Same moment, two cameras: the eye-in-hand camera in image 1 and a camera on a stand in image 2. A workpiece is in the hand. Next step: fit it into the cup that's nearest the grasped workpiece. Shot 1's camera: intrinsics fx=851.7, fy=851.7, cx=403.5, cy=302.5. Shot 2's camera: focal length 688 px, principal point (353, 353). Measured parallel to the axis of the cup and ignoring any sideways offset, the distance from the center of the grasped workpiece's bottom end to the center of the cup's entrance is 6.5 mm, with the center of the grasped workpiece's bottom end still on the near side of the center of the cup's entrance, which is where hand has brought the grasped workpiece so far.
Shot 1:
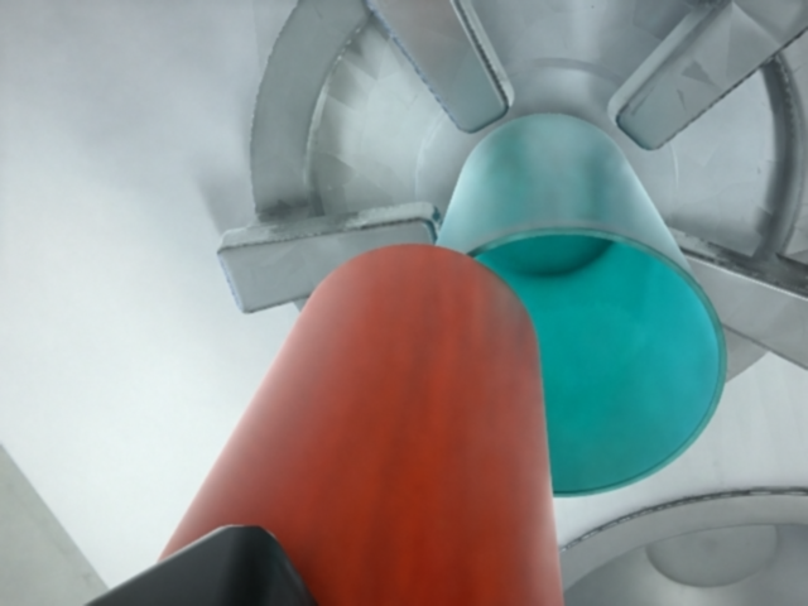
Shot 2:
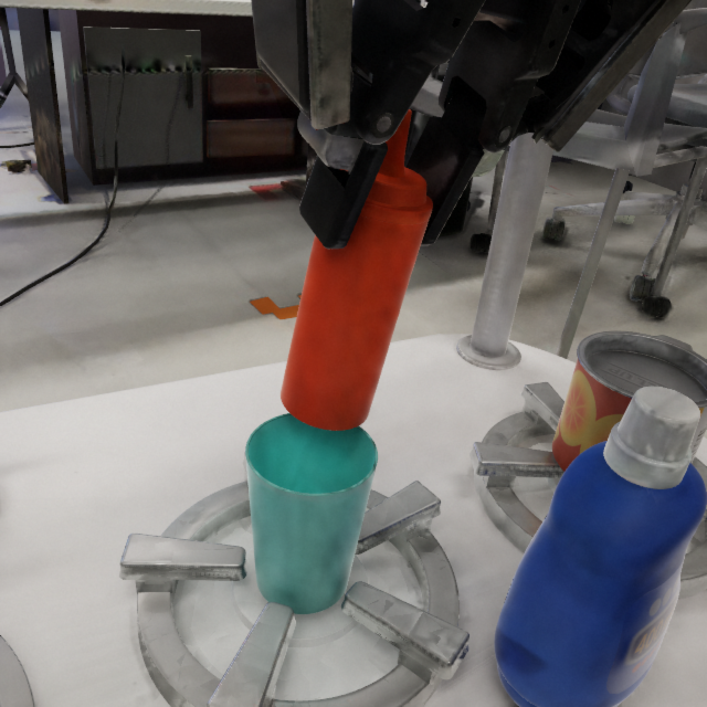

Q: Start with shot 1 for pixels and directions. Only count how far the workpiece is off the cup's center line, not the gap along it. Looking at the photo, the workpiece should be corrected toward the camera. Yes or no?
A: No

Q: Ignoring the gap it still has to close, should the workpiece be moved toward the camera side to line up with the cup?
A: No

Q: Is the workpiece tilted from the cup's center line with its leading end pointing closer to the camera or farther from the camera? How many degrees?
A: Farther, 8°

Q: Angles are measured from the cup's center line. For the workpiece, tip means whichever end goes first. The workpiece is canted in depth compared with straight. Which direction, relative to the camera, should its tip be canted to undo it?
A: Toward the camera

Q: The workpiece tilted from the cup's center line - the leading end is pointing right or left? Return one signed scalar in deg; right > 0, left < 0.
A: -1
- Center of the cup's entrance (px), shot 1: (558, 375)
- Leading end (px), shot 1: (415, 360)
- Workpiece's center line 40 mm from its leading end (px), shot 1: (380, 539)
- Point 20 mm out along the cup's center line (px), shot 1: (565, 464)
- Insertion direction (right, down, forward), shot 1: [0.11, -0.50, 0.86]
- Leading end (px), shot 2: (324, 402)
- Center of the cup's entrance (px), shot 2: (312, 449)
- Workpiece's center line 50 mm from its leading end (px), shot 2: (355, 286)
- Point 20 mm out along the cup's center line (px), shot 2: (315, 404)
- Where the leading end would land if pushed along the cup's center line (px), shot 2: (323, 416)
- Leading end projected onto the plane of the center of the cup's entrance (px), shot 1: (419, 336)
